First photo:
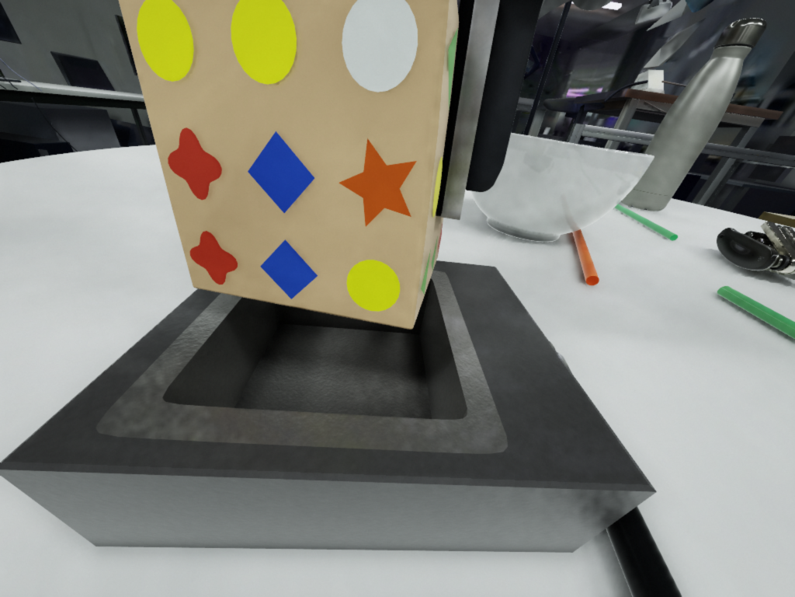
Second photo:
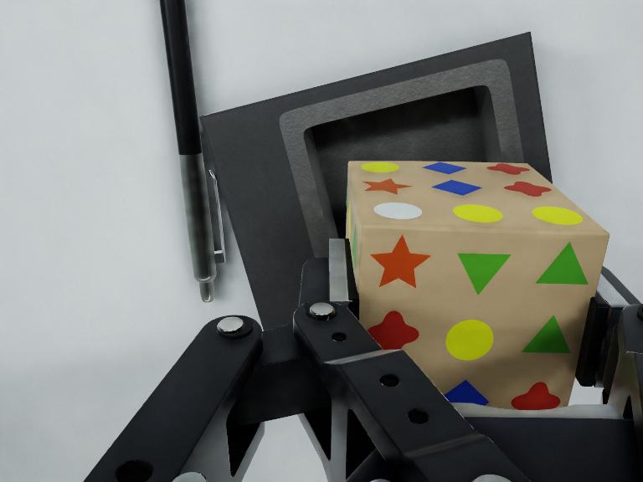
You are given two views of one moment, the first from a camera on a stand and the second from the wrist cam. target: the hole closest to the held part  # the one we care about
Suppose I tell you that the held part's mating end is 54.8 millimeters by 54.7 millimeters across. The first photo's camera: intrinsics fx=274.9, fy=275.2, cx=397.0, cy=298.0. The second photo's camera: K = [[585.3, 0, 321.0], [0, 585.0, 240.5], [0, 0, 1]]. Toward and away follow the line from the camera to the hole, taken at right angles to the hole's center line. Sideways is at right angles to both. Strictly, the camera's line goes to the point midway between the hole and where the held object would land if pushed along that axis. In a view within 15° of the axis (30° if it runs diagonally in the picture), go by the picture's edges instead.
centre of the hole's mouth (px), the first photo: [342, 318]
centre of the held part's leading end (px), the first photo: [341, 272]
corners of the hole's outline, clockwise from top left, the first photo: [271, 261], [432, 277], [470, 421], [153, 403]
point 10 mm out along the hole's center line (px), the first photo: [342, 287]
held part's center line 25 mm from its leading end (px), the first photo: [342, 184]
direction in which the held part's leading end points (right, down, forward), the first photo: [-0.09, 0.90, 0.43]
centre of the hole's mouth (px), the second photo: [412, 196]
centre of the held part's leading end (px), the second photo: [430, 242]
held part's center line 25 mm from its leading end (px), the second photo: [445, 278]
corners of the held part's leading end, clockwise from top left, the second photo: [348, 158], [528, 161], [504, 317], [343, 314]
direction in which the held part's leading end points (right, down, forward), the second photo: [0.01, -0.40, 0.92]
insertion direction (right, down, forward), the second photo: [0.07, -0.29, 0.96]
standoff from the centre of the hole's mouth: 0.007 m
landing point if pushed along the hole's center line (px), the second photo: [428, 236]
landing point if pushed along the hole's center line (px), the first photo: [341, 291]
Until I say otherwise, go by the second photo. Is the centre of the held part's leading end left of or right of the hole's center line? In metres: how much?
0.000 m
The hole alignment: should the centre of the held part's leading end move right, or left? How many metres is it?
0.000 m
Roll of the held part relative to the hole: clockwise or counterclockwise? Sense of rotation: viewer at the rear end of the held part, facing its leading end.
clockwise
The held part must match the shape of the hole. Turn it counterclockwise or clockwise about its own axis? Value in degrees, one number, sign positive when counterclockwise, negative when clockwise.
+15
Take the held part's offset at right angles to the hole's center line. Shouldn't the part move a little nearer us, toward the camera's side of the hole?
Yes
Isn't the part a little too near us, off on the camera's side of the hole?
No
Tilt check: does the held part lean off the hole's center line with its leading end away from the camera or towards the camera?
towards
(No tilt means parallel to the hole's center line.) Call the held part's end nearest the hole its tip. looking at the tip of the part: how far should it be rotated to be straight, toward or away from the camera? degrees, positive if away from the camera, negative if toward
+8°
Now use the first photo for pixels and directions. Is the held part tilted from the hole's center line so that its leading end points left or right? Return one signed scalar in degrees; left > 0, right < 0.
-1
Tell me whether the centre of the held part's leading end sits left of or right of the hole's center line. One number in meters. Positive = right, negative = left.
0.000
